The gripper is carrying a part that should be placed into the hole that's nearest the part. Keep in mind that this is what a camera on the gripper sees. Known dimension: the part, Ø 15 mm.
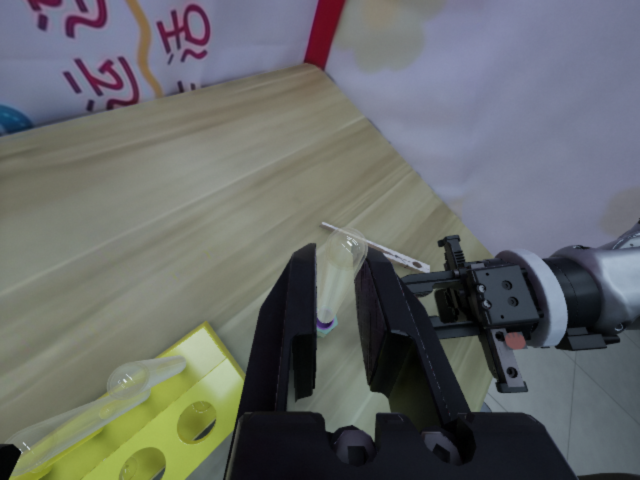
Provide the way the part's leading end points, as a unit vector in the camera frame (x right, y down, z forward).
[-0.03, 0.42, 0.91]
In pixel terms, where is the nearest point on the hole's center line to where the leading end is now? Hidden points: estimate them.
(325, 316)
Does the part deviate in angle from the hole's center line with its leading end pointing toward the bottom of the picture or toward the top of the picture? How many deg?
1° down
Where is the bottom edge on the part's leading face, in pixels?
(325, 323)
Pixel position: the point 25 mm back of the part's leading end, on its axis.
(327, 309)
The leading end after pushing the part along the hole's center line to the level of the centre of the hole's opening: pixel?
(324, 316)
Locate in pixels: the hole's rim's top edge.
(323, 309)
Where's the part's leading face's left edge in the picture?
(316, 314)
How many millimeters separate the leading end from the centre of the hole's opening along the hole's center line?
Can't tell exactly from nearly end-on: roughly 12 to 37 mm. A look from the side would help.
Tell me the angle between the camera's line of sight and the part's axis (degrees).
9
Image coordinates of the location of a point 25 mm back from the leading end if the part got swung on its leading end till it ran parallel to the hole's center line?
(327, 309)
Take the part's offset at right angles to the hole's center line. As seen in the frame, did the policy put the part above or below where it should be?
Above
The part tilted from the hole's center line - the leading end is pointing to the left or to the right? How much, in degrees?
1° right
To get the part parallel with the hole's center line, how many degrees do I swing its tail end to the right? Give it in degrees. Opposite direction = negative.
+1
